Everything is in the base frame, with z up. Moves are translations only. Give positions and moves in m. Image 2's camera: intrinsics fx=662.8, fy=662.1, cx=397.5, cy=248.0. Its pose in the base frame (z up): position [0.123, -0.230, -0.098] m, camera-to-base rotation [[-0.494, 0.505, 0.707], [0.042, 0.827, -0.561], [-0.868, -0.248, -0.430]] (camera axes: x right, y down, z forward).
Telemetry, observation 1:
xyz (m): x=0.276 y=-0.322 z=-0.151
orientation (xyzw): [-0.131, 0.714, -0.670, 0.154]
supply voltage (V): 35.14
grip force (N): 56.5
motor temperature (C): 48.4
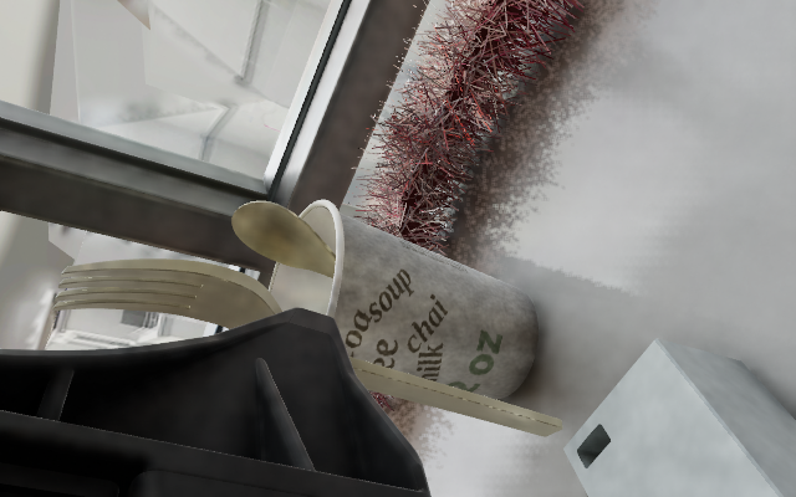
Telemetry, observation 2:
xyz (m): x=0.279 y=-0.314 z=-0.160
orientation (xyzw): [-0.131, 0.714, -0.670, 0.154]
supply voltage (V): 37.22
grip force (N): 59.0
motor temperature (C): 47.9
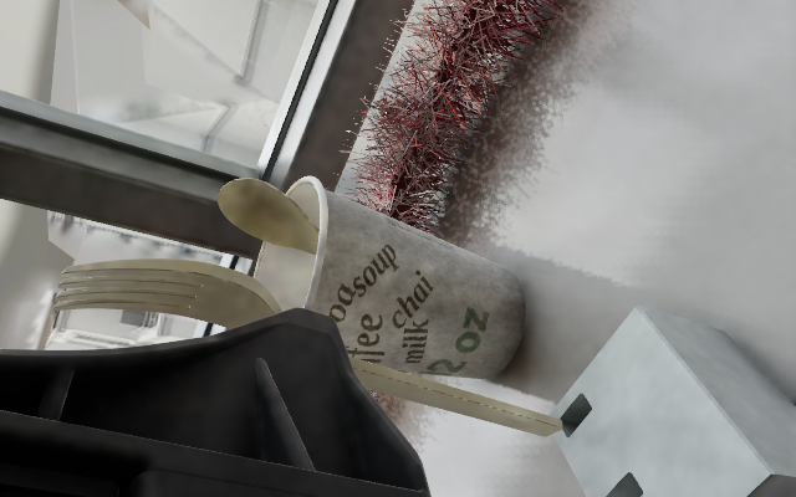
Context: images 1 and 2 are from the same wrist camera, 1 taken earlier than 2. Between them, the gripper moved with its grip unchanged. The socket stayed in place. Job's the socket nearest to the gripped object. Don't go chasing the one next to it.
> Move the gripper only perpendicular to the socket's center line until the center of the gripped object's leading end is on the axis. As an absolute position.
x=0.277 y=-0.319 z=-0.160

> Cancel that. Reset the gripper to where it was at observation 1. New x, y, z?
x=0.276 y=-0.322 z=-0.151

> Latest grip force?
59.0 N
